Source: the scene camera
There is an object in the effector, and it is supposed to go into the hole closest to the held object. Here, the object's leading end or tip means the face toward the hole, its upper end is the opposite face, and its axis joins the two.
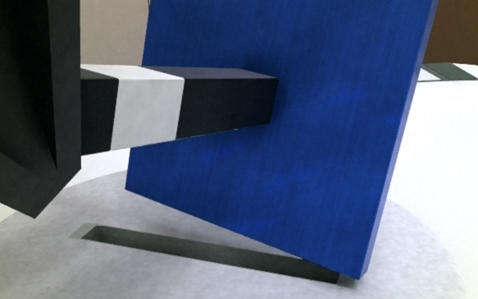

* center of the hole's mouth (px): (205, 251)
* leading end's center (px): (235, 227)
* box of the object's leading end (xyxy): [124, 185, 367, 281]
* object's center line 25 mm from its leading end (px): (251, 142)
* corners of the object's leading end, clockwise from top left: (124, 189), (139, 185), (367, 271), (358, 281)
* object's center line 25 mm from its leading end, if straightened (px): (233, 144)
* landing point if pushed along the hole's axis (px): (236, 248)
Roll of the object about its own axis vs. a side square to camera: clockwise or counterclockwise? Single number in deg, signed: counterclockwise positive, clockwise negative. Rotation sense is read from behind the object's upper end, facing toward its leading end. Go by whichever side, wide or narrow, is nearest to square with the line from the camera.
-26
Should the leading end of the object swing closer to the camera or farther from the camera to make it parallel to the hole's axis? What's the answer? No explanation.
farther
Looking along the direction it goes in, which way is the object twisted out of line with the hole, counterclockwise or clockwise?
It's twisted 11° clockwise out of line.
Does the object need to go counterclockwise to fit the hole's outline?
Yes
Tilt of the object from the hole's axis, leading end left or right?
left
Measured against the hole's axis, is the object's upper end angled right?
yes
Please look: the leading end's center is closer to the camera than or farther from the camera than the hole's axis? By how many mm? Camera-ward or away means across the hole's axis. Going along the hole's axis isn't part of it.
1.2 mm farther
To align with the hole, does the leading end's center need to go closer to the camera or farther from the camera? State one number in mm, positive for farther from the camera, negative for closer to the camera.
-1.2
